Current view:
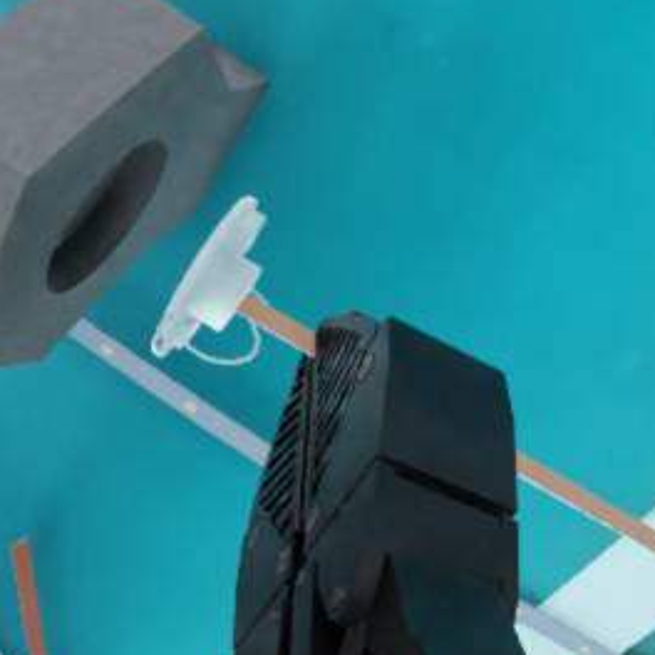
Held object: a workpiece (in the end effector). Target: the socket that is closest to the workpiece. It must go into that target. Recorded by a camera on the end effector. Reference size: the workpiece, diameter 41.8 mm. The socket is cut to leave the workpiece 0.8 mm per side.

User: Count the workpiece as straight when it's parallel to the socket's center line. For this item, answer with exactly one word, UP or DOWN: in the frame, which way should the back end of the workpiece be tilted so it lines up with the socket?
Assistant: DOWN
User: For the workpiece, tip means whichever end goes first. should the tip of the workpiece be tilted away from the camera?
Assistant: yes
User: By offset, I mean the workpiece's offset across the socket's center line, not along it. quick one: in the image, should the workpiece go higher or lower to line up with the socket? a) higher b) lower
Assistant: b
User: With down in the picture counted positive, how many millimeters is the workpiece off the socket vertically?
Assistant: -2.5 mm
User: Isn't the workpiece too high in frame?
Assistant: Yes
